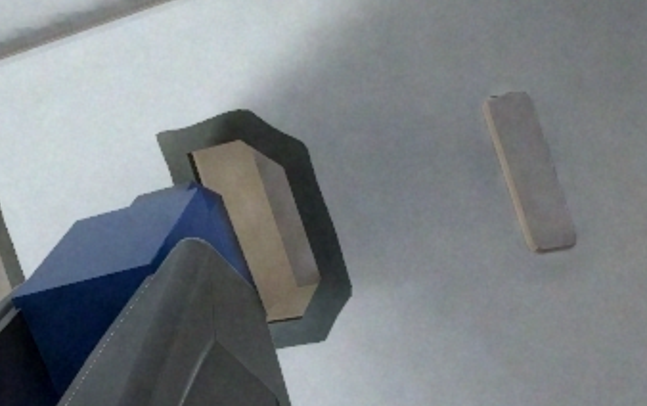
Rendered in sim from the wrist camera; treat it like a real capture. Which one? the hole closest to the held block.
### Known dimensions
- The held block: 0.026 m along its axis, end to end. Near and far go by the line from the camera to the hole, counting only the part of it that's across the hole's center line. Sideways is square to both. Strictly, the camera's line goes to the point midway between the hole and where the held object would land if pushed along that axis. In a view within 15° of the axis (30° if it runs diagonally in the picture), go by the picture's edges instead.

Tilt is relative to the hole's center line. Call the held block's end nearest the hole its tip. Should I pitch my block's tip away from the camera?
No.
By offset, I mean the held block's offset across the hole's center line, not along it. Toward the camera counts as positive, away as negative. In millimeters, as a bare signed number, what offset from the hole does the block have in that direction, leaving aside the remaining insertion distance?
-2.1
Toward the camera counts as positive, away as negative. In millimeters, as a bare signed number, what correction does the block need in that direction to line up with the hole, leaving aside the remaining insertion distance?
2.1
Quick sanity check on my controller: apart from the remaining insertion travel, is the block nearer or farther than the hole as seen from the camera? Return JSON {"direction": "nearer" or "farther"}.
{"direction": "farther"}
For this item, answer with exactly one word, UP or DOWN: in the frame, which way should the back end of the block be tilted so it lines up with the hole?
UP
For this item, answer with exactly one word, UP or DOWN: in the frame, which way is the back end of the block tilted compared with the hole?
DOWN
